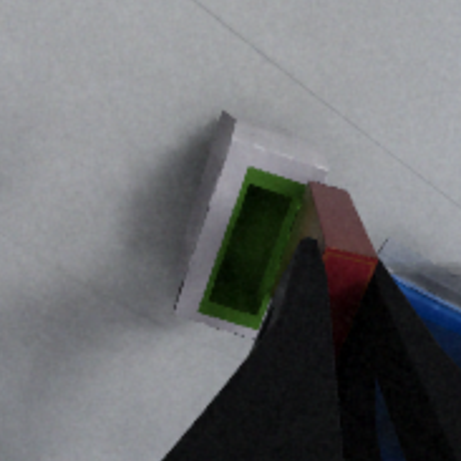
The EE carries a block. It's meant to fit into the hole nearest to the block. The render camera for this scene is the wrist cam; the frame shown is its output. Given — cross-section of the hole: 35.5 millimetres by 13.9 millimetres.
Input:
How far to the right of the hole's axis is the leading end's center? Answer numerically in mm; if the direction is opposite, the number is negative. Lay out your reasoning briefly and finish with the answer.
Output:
Leading end at [308, 241], hole at [253, 252]
Gap along the axis ≈ 4.7 mm
Pushed straight in, it lands at [306, 234]
Its miss has a component of 54.7 px to the right
Scale that way ≈ 3.89 px/mm
Offset = 54.7 / 3.89 = 14.1 mm
Answer: 14.1
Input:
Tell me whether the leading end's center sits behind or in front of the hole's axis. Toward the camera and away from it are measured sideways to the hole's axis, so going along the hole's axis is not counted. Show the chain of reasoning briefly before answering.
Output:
Leading end at [308, 241], hole at [253, 252]
Gap along the axis ≈ 4.7 mm
Pushed straight in, it lands at [306, 234]
Its miss has a component of 14.9 px toward the viewer
Scale that way ≈ 3.53 px/mm
Offset = 14.9 / 3.53 = 4.2 mm
Answer: In front
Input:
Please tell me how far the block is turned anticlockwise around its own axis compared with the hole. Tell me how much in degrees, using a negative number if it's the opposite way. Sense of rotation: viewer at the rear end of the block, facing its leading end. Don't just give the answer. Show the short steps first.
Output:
Across its leading end, its midline runs from [288, 236] to [327, 246]
Matched to the hole, that would run from [288, 235] to [327, 246]
So it's rolled about 2° anticlockwise
Answer: 2
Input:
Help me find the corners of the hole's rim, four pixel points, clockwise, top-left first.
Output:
[249, 183], [301, 200], [257, 316], [207, 301]
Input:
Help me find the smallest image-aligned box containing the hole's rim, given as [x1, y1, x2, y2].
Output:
[207, 183, 301, 316]
